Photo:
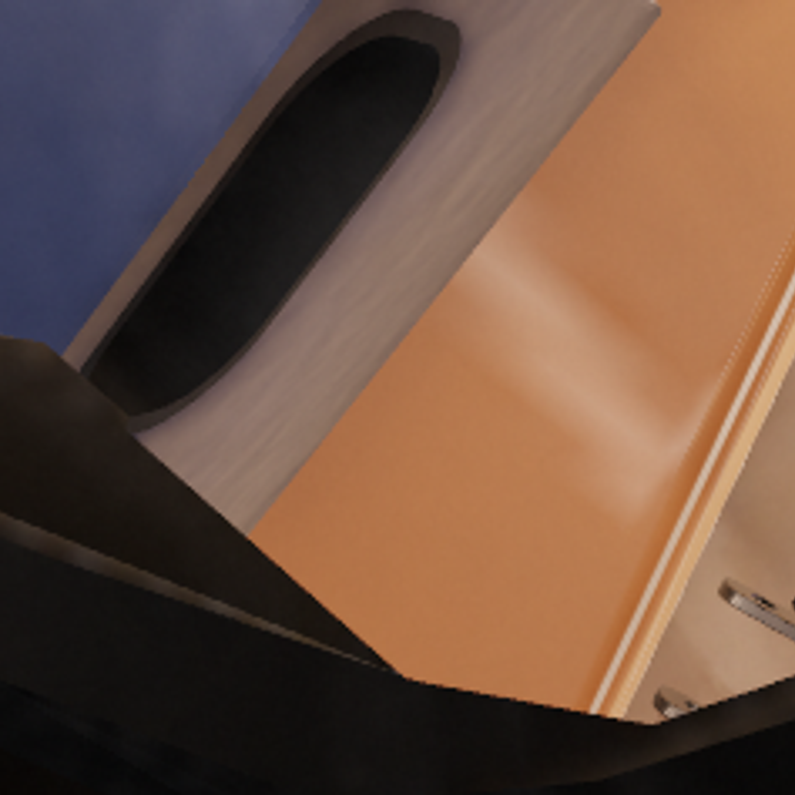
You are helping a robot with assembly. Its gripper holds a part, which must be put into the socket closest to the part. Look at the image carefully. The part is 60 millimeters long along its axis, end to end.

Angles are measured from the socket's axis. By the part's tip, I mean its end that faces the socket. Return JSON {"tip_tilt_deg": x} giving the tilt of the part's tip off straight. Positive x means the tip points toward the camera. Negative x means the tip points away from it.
{"tip_tilt_deg": 6}
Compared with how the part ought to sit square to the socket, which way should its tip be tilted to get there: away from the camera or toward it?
Away from the camera
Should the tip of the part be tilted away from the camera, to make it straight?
Yes
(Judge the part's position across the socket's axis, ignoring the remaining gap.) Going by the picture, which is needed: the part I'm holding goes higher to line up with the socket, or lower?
higher
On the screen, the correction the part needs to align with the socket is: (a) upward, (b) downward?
(a) upward
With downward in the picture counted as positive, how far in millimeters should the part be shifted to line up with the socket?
-3 mm
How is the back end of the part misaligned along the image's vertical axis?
Tilted up
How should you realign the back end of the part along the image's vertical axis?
Tilt it down
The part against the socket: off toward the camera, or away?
away
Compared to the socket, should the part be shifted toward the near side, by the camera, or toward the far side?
Toward the near side, 7 mm.
